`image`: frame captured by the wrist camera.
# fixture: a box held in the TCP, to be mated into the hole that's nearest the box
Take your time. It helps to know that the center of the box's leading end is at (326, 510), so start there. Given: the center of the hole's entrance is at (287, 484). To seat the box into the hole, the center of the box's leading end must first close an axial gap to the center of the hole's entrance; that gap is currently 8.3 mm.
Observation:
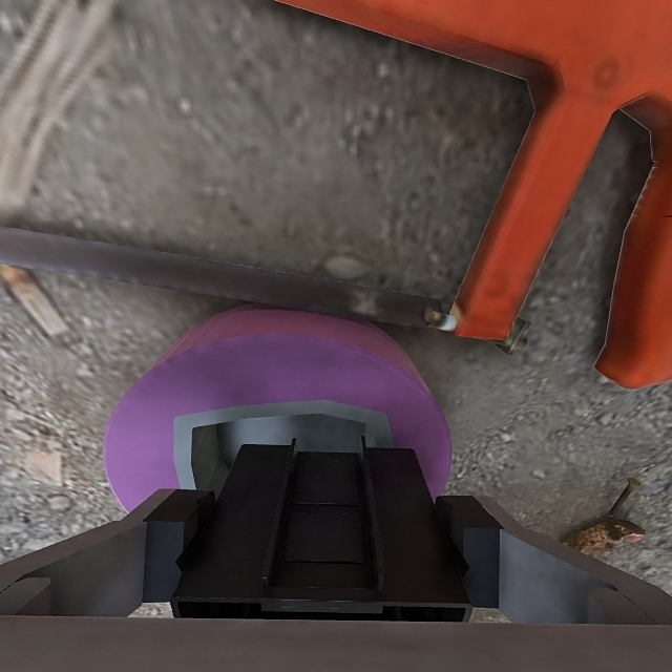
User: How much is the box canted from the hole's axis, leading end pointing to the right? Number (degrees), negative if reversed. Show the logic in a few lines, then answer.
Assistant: Leading end at (326, 510)
30 mm back along its center line: (322, 603)
If it were straight, that would be at (329, 609)
The difference has a component of 7.5 px to the left
At about 3.3 px/mm, that's 7.5 / 3.3 = 2.3 mm
Its back end leans asin(2.3 / 30) = 4° that way, so its leading end points to the right
Answer: 4

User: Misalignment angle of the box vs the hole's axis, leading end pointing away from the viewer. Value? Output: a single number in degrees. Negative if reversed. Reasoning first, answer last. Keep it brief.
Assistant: If it were straight, the box would be seen about 59° from end-on
It's seen about 52° from end-on
Its back end leans 59 - 52 = 7° toward the viewer, so its leading end points away from the viewer
Answer: 7

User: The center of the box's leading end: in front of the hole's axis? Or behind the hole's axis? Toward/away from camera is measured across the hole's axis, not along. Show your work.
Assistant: Leading end at (326, 510), hole at (287, 484)
Gap along the axis ≈ 8.3 mm
Pushed straight in, it lands at (325, 491)
Its miss has a component of 7.8 px away from the viewer
Scale that way ≈ 1.55 px/mm
Offset = 7.8 / 1.55 = 5.0 mm
Answer: Behind

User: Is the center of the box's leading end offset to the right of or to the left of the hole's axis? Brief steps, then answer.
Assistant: Leading end at (326, 510), hole at (287, 484)
Gap along the axis ≈ 8.3 mm
Pushed straight in, it lands at (325, 491)
Its miss has a component of 38.2 px to the right
Scale that way ≈ 2.38 px/mm
Offset = 38.2 / 2.38 = 16.1 mm
Answer: Right
